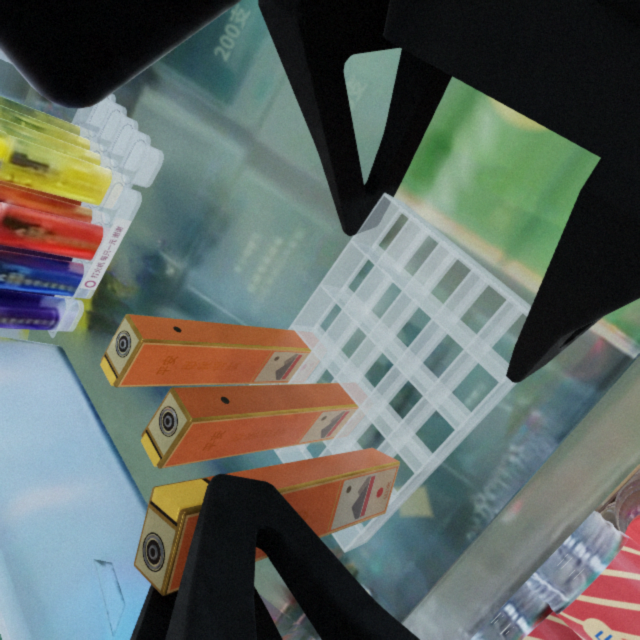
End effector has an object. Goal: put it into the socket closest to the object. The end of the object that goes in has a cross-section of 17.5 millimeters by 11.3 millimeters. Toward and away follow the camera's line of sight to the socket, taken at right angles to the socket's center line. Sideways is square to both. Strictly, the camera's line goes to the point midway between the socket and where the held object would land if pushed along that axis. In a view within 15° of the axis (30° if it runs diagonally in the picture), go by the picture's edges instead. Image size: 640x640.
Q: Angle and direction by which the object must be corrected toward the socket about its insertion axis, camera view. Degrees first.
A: 25° clockwise
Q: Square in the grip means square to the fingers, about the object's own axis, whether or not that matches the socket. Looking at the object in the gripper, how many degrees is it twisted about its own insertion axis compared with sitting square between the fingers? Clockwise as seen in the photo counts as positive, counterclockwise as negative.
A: -24°
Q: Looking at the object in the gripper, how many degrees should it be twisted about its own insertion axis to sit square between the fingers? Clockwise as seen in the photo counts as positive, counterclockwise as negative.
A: 24°
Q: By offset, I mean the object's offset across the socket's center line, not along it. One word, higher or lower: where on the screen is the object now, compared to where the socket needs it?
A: lower
